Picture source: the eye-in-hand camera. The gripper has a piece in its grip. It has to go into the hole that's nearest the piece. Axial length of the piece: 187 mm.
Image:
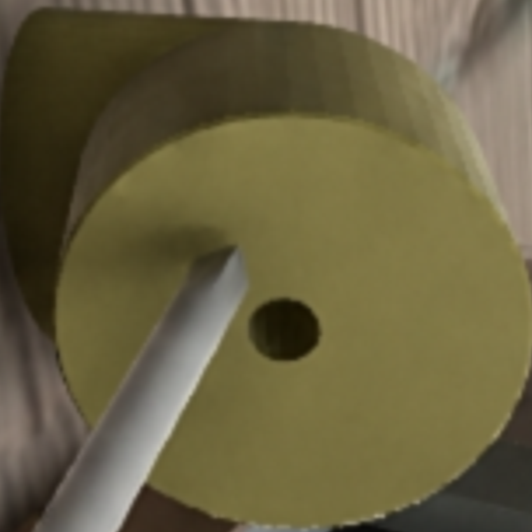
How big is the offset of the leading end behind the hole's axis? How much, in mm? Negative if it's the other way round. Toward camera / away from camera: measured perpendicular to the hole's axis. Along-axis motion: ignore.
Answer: -8.3
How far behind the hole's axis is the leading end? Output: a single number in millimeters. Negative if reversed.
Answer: -8.3
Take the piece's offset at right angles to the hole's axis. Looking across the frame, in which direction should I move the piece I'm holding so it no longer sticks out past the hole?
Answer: To the right.
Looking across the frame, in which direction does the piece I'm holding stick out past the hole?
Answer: To the left.
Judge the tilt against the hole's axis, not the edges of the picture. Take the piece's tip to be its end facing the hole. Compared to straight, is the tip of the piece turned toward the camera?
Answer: Yes
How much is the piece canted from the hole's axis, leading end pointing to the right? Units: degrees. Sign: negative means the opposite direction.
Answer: 15
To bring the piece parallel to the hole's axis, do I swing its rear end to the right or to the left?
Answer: Right
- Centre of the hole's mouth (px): (284, 330)
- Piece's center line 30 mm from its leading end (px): (129, 437)
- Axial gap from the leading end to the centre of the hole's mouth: 1.2 mm
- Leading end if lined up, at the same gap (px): (284, 335)
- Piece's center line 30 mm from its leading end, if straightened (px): (236, 402)
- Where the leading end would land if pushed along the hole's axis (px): (234, 245)
